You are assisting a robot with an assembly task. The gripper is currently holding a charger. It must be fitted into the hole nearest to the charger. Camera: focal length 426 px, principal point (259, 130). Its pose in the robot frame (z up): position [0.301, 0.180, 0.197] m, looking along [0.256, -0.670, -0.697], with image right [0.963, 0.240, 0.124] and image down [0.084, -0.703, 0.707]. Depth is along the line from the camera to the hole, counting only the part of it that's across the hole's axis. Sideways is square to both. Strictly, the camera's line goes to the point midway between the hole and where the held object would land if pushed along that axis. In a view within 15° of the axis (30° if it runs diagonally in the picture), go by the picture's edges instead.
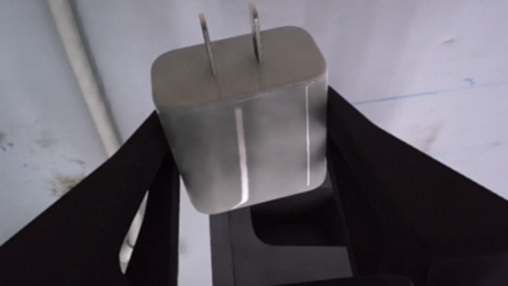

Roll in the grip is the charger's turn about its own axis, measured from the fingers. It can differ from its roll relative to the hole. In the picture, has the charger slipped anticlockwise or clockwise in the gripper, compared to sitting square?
anticlockwise
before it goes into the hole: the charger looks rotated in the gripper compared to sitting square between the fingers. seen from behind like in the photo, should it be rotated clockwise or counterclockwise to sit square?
clockwise
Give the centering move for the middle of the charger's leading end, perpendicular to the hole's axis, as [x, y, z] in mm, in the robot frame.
[32.0, 0.0, -6.7]
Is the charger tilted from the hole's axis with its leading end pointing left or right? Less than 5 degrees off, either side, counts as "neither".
right
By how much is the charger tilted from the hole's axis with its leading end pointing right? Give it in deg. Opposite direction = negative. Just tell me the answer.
17
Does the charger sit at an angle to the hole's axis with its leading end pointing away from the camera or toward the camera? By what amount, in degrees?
away, 9 degrees
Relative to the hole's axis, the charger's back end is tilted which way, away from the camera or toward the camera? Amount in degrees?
toward, 9 degrees
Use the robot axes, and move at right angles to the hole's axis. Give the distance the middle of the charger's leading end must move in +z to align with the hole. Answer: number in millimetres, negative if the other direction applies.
-6.7
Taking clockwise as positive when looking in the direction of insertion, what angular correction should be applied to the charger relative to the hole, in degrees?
6°
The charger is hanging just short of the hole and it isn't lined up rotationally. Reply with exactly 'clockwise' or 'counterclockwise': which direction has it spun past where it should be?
counterclockwise
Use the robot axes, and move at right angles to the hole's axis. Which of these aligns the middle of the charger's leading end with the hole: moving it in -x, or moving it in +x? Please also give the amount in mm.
+x, 32.0 mm
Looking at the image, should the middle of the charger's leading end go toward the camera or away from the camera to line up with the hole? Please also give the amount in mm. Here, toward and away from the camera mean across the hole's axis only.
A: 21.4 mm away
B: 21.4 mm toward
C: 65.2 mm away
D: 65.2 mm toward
A
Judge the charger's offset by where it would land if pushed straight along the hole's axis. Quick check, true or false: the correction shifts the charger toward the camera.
False
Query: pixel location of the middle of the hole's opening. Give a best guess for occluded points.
(306, 214)
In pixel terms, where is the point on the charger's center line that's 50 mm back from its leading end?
(235, 59)
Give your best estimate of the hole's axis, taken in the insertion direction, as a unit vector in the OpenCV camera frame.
[-0.24, 0.70, 0.67]
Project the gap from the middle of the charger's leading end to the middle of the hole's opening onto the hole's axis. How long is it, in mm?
33.2 mm
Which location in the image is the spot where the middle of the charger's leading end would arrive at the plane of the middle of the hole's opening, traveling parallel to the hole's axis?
(236, 225)
